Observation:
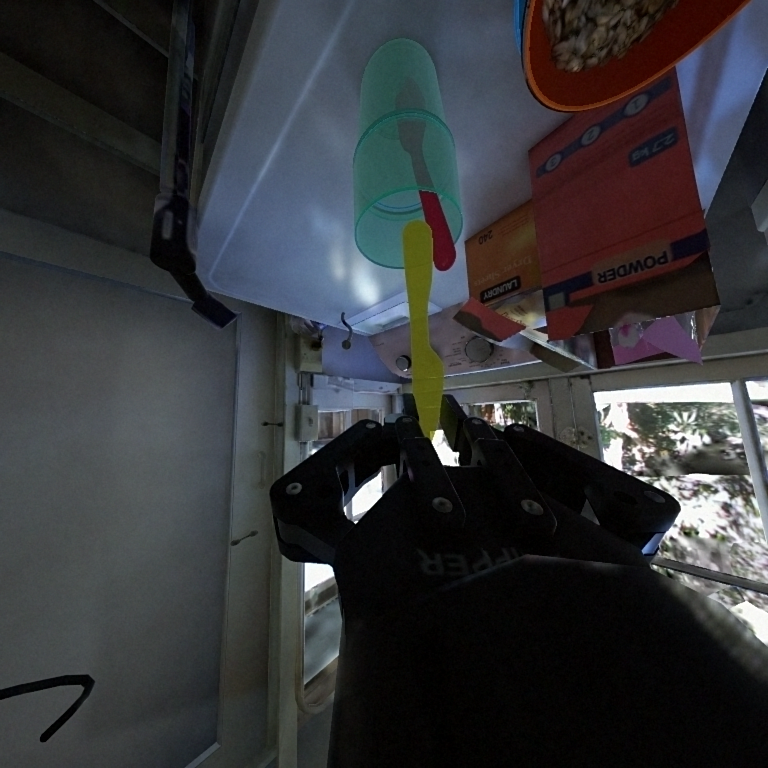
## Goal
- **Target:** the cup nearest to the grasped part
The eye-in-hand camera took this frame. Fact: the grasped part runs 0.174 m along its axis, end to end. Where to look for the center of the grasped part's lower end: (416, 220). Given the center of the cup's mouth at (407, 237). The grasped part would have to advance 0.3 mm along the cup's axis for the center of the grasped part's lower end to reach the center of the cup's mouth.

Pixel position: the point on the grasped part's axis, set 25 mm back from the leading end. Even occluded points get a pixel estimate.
(417, 253)
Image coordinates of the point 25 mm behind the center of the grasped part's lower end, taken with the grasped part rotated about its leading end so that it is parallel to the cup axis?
(418, 251)
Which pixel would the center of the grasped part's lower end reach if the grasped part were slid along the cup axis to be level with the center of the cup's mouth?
(416, 220)
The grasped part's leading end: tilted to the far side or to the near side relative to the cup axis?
Near side
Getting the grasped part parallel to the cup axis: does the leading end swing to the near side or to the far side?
Far side
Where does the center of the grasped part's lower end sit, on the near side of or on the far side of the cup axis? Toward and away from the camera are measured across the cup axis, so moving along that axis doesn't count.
Near side
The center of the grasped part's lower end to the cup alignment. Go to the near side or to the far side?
Far side
